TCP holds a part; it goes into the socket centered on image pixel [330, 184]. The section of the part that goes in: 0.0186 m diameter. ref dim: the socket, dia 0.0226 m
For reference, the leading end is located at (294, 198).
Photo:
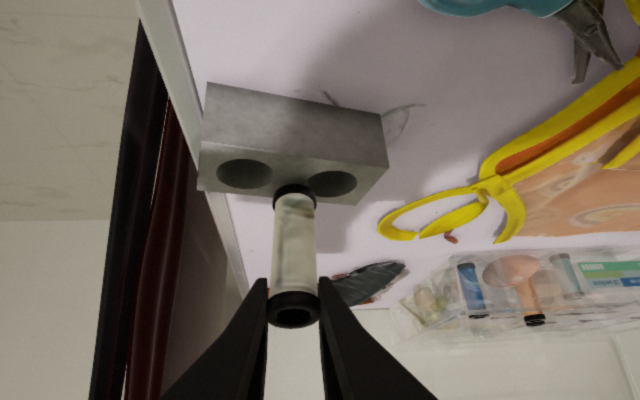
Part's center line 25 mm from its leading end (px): (295, 245)
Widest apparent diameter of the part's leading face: 43 px
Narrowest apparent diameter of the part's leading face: 30 px
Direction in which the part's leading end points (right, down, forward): [-0.07, -0.73, 0.68]
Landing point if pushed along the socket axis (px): (294, 190)
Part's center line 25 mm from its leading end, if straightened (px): (296, 254)
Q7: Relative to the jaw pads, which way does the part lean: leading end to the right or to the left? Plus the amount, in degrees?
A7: 0°
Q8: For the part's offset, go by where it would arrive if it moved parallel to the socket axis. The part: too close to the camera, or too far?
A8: Too far
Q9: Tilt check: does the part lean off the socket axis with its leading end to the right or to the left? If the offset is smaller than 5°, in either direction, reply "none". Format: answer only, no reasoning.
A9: none
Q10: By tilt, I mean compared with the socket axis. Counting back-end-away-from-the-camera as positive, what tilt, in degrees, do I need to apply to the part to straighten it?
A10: 15 degrees
